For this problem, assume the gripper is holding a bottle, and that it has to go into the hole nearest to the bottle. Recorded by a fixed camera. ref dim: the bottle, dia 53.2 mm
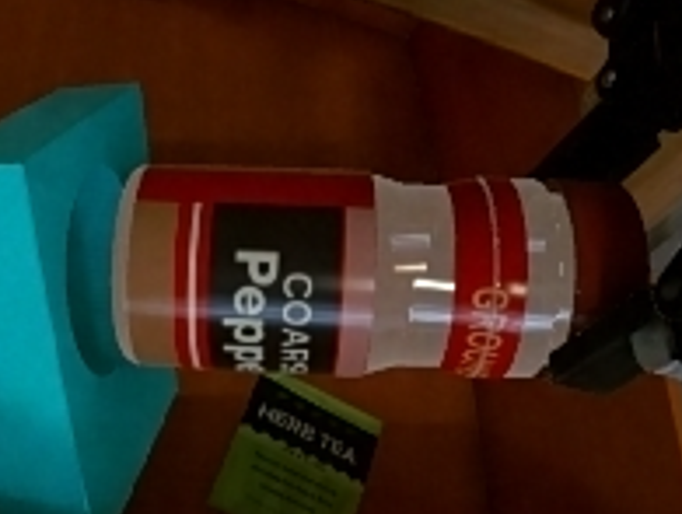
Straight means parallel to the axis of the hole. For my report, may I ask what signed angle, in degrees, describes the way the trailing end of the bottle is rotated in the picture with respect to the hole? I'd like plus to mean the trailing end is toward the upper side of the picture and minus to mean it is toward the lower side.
-3°
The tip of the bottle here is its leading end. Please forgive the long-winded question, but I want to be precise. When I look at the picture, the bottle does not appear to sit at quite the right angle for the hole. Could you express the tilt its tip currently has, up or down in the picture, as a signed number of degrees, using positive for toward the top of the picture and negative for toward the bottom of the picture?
+3°
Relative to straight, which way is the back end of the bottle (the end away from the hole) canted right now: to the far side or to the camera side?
Far side
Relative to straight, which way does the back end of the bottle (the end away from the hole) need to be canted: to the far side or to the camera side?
Camera side
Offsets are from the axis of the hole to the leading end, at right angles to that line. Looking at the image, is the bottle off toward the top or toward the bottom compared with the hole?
It's off toward the top of the image.
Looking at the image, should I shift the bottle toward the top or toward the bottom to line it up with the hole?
Shift it toward the bottom of the image.
